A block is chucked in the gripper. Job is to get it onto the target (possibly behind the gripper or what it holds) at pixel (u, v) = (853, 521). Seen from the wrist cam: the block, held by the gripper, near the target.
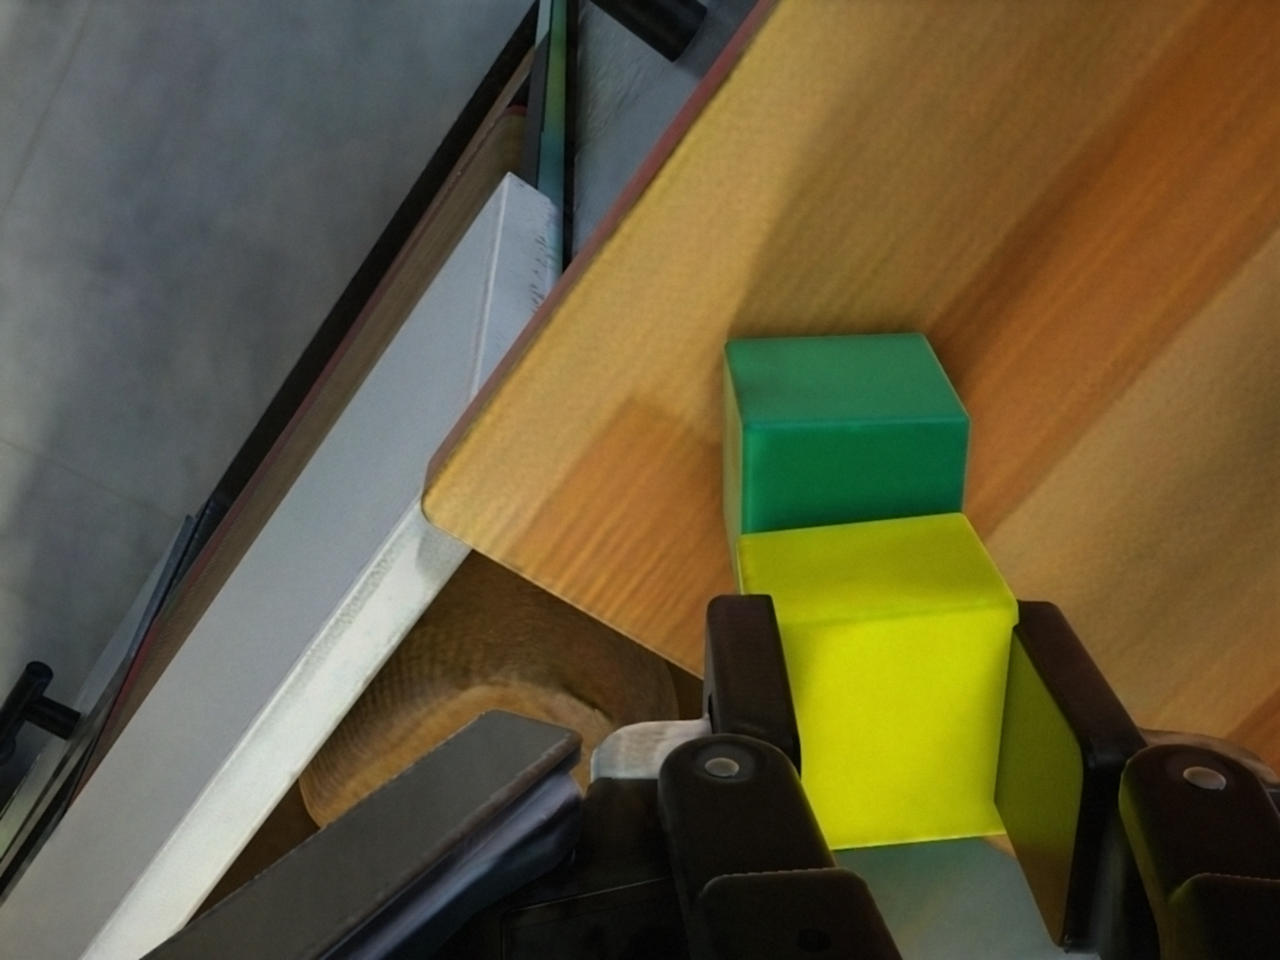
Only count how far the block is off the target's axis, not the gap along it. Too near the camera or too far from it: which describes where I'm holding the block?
Too far from it.

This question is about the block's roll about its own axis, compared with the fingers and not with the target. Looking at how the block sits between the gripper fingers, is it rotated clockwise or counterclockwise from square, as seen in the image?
Counterclockwise

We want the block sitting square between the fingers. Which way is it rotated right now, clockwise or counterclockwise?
Right now it's rotated counterclockwise, by 8°.

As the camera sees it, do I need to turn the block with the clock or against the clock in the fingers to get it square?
with

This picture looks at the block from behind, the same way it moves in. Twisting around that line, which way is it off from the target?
Counterclockwise.

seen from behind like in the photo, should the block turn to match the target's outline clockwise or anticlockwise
clockwise

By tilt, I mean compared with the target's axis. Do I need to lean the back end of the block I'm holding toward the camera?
No.

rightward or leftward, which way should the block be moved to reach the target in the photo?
rightward

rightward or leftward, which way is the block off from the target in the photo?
leftward
